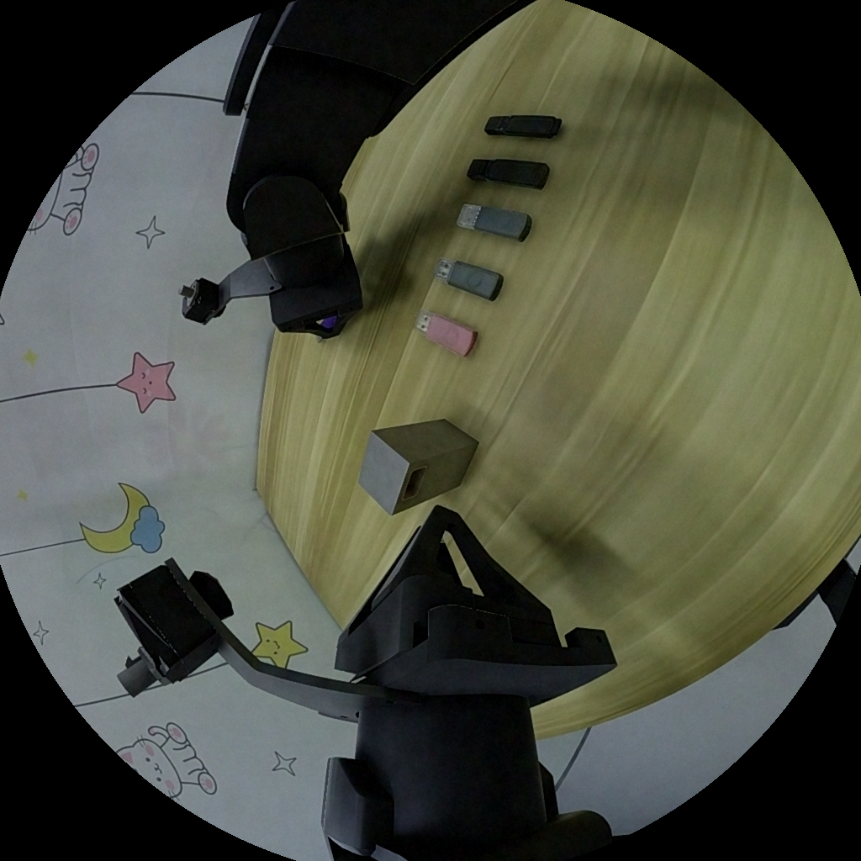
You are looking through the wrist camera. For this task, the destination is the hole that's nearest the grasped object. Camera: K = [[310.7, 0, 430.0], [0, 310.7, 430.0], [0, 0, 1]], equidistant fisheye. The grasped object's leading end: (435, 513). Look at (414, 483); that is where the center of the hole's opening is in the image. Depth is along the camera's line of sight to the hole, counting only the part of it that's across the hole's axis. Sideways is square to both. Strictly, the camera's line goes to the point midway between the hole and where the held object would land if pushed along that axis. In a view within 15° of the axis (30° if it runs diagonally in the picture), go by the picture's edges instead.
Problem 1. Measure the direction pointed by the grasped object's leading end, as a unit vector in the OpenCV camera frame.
[-0.44, -0.60, 0.67]
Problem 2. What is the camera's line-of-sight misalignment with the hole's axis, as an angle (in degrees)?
63°
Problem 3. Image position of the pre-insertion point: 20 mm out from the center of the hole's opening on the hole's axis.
(440, 505)
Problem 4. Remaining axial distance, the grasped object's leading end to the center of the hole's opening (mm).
16.0 mm
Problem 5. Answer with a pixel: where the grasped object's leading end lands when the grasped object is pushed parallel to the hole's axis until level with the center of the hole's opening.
(416, 496)
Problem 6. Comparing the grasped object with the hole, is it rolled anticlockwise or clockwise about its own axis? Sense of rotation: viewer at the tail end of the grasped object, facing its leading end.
Clockwise
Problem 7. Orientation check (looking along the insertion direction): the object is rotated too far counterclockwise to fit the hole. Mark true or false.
False
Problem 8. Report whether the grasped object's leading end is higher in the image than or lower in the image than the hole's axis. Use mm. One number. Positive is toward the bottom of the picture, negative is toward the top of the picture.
4.6
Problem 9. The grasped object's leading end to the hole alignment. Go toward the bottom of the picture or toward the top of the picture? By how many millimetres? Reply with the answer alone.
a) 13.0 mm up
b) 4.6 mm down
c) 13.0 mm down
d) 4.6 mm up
d
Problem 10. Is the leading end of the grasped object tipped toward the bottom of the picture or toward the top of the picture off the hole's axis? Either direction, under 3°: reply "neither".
Up
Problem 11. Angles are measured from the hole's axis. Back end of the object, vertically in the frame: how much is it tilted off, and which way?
15°, down
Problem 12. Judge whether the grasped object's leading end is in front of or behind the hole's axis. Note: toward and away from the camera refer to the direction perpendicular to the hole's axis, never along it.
Behind
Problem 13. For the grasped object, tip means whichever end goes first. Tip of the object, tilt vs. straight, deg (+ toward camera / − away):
-9°
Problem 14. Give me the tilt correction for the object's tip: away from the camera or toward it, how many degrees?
Toward the camera, 9°
